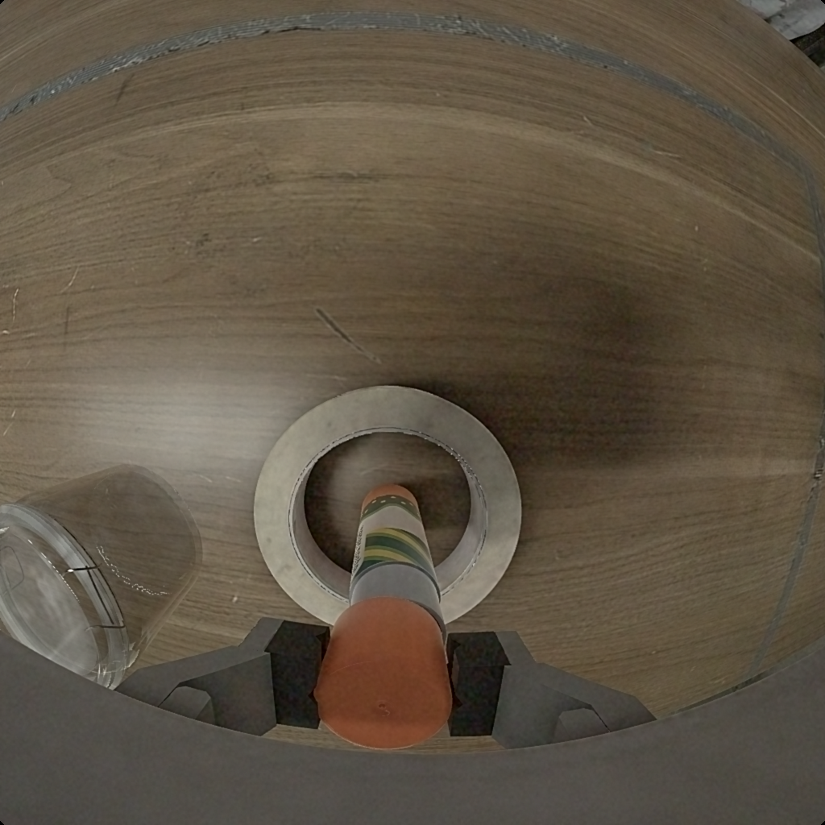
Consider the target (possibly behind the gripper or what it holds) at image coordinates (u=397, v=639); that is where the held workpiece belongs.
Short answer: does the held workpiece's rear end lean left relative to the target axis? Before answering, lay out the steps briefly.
Leading end at (386, 643)
20 mm back along its center line: (383, 695)
If it were straight, that would be at (388, 701)
The difference has a component of 4.7 px left
At about 5.1 px/mm, that's 4.7 / 5.1 = 0.9 mm
Its rear end leans asin(0.9 / 20) = 3° that way, so its leading end points right
So: Yes
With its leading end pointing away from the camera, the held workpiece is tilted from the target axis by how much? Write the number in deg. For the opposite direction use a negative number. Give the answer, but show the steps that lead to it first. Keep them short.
Leading end at (386, 643)
20 mm back along its center line: (383, 695)
If it were straight, that would be at (388, 701)
The difference has a component of 6.4 px closer to the camera
At about 3.23 px/mm, that's 6.4 / 3.23 = 2.0 mm
Its rear end leans asin(2.0 / 20) = 6° that way, so its leading end points farther from the camera
So: 6
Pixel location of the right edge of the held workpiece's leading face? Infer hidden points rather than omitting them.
(442, 642)
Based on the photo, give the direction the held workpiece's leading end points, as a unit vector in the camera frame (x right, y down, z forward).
[-0.02, 0.00, 1.00]
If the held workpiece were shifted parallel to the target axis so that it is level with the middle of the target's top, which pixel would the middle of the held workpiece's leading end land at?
(386, 637)
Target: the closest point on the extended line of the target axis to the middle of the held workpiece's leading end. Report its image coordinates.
(397, 645)
